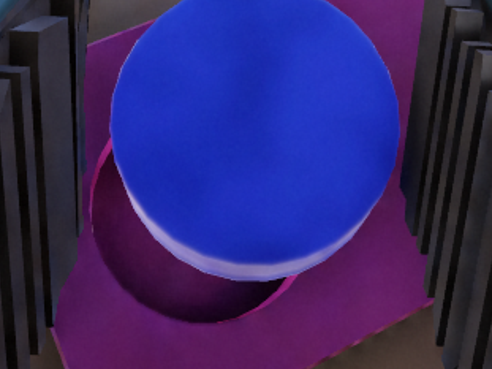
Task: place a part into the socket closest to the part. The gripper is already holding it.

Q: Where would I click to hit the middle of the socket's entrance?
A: (206, 199)
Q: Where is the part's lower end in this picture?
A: (251, 143)
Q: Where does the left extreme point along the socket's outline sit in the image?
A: (89, 197)
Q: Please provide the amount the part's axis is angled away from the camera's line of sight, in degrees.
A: 14
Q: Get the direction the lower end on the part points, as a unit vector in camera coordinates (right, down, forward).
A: [0.00, 0.39, 0.92]
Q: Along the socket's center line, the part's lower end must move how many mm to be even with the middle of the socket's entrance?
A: Can't tell exactly when looking along the axis: roughly 17 to 29 mm. A side view would help.
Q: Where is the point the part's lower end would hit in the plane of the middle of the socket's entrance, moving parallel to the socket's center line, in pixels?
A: (222, 184)
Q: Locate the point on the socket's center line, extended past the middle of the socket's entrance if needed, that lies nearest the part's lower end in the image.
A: (231, 162)
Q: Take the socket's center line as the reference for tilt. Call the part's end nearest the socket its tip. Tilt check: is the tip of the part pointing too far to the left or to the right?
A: right
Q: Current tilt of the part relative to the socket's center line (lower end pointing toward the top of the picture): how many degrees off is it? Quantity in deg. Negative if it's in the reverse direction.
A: -1
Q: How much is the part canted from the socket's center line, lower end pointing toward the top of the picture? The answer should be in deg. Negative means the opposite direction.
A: -1
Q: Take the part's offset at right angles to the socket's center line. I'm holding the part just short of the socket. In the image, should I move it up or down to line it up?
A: down
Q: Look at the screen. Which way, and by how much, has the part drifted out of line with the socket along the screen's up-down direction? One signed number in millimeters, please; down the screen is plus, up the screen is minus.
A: -2 mm
